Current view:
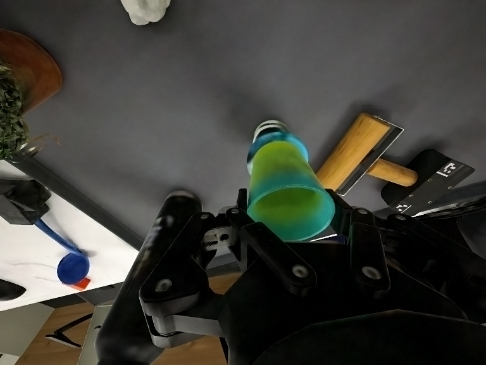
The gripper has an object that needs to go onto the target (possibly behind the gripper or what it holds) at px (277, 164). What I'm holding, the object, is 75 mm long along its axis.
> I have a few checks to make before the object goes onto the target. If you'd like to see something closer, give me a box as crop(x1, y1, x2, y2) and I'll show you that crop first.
crop(190, 30, 370, 210)
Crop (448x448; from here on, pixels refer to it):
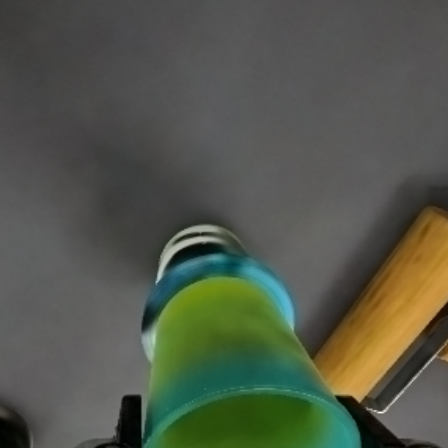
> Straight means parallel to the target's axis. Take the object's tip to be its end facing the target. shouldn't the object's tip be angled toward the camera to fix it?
no
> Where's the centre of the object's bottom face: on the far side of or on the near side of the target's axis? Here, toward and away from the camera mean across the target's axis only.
Near side
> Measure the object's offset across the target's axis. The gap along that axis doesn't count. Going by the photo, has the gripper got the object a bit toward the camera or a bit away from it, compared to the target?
A bit toward the camera, 14.4 mm.
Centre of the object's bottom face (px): (216, 329)
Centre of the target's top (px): (217, 334)
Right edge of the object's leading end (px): (277, 315)
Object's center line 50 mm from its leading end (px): (234, 411)
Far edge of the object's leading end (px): (226, 374)
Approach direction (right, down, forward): [0.02, -0.61, 0.79]
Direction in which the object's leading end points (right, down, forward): [0.02, -0.64, 0.77]
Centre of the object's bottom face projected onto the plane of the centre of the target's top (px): (212, 308)
